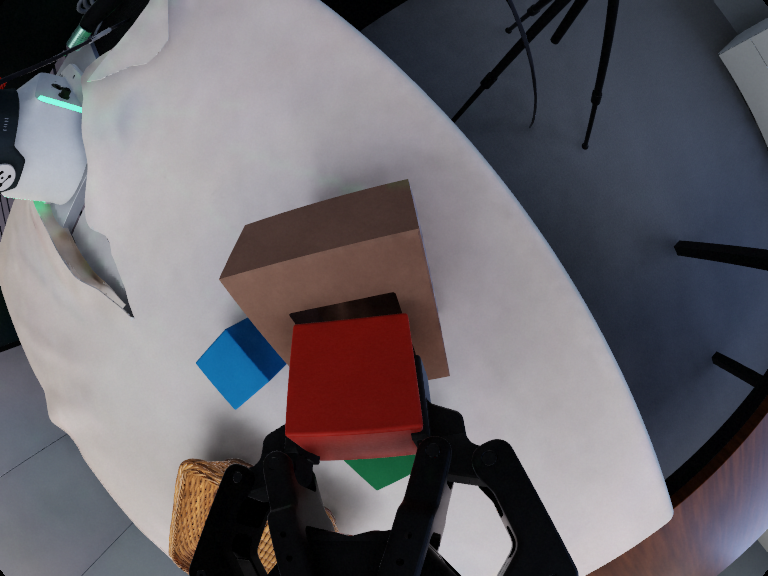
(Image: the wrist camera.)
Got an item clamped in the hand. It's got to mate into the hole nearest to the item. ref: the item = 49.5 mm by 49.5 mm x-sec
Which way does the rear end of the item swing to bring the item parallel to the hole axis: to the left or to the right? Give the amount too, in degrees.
Left, 3°

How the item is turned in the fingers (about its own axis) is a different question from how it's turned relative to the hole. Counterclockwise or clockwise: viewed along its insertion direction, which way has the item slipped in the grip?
It has slipped clockwise in the grip.

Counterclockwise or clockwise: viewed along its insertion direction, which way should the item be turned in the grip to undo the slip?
It should be turned counterclockwise in the grip.

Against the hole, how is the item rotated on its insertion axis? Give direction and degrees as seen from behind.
Clockwise 9°

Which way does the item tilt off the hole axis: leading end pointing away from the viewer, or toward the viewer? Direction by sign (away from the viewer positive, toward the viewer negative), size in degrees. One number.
-5

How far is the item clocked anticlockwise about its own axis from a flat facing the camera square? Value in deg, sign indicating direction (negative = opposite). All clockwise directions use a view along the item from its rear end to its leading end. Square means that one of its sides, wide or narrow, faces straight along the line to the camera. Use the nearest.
8
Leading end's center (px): x=357, y=346
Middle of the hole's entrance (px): x=356, y=336
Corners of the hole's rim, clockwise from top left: x=288, y=313, x=395, y=291, x=416, y=355, x=328, y=369
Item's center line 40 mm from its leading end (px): x=360, y=427
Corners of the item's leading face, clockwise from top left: x=292, y=323, x=407, y=311, x=410, y=364, x=320, y=373
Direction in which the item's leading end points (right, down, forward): [-0.07, -0.76, 0.65]
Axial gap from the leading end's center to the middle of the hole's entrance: 6.1 mm
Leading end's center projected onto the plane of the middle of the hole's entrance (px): x=357, y=336
